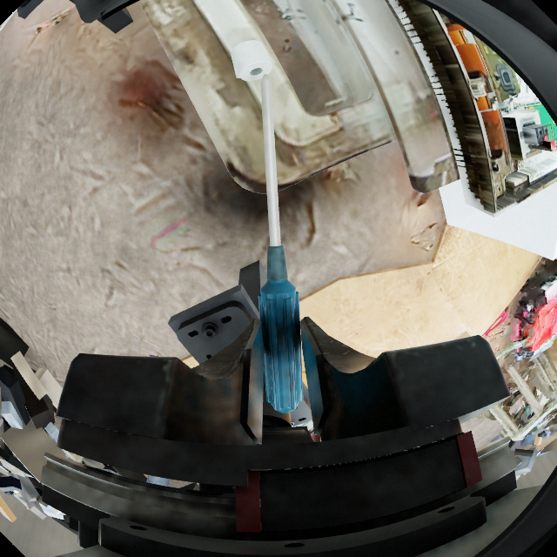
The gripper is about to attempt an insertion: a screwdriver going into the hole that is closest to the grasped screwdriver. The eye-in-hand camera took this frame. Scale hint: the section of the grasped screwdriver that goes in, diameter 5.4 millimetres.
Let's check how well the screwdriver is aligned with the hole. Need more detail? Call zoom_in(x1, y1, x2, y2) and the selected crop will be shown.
zoom_in(220, 40, 320, 140)
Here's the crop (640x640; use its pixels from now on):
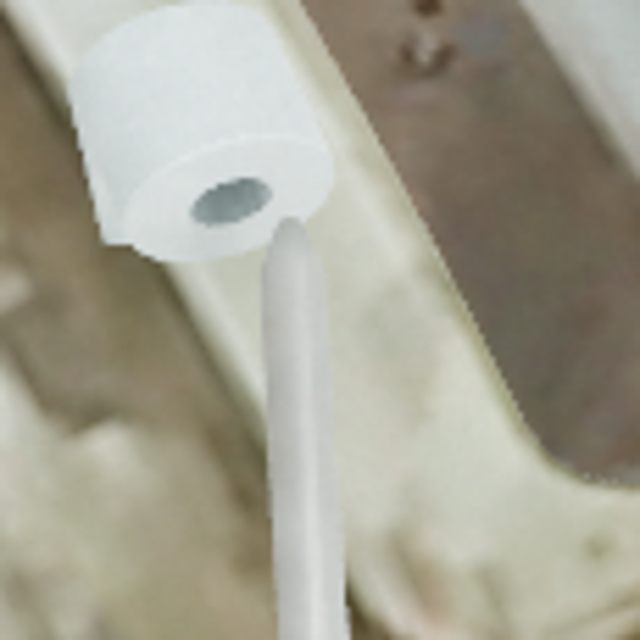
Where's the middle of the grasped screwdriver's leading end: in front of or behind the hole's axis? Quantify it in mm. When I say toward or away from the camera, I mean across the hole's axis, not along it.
1 mm behind
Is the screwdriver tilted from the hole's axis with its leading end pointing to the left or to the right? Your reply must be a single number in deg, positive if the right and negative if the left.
16
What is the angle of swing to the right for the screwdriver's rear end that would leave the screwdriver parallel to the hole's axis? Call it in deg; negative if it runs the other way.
16
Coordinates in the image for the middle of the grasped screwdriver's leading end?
[288, 217]
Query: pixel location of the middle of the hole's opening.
[230, 202]
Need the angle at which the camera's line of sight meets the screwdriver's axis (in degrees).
59
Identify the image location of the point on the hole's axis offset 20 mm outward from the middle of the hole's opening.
[305, 384]
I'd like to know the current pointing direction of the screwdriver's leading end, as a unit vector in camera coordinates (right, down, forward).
[-0.05, -0.97, -0.25]
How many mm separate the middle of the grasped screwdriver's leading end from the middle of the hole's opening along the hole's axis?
3 mm
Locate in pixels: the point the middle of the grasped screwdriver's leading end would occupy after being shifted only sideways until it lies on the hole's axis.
[242, 230]
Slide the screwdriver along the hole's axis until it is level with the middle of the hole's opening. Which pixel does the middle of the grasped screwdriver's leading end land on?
[277, 190]
